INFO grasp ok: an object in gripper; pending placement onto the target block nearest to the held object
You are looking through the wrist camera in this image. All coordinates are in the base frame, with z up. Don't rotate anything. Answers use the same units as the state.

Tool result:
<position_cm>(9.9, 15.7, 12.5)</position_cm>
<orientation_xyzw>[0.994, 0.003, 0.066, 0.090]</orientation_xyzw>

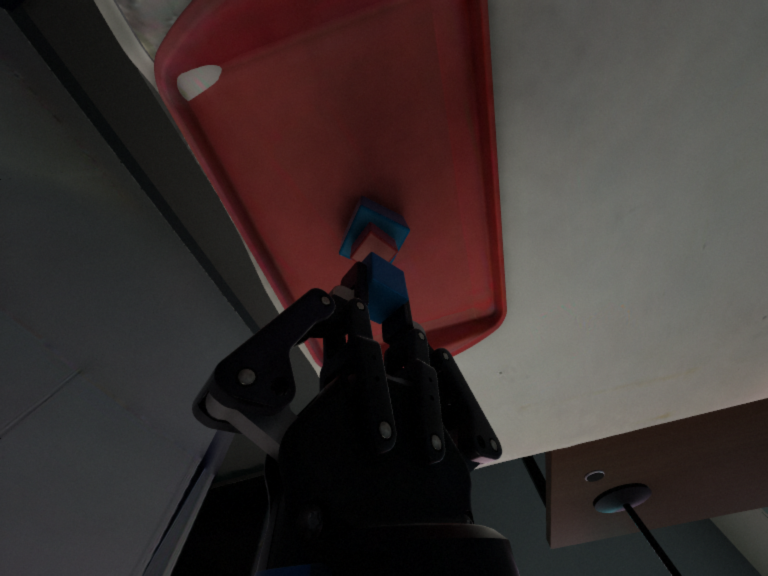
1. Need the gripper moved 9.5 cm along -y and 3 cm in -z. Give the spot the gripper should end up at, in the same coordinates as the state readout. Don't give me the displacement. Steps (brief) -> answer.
Now at (9.9, 15.7, 12.5)
Move by (0.0, -9.5, -3.0)
x: 9.9 + 0.0 = 9.9
y: 15.7 - 9.5 = 6.2
z: 12.5 - 3.0 = 9.5
Final answer: (9.9, 6.2, 9.5)
